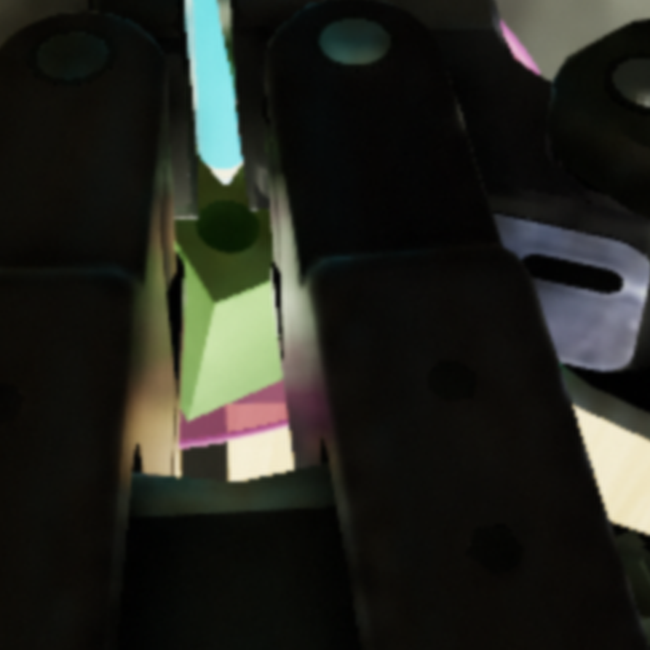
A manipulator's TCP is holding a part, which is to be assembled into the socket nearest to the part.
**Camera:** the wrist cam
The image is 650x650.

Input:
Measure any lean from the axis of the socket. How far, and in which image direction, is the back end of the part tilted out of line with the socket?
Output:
5° to the left
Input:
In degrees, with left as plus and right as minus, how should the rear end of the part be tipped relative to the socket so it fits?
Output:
-5°
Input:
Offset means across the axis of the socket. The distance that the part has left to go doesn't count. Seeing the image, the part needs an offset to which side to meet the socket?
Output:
The right
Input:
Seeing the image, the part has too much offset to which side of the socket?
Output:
The left
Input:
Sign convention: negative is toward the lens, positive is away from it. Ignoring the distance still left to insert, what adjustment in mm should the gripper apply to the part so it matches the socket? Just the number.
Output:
3.2
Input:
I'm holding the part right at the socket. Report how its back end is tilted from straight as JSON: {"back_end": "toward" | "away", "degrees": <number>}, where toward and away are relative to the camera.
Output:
{"back_end": "toward", "degrees": 19}
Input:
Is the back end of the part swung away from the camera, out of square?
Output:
No
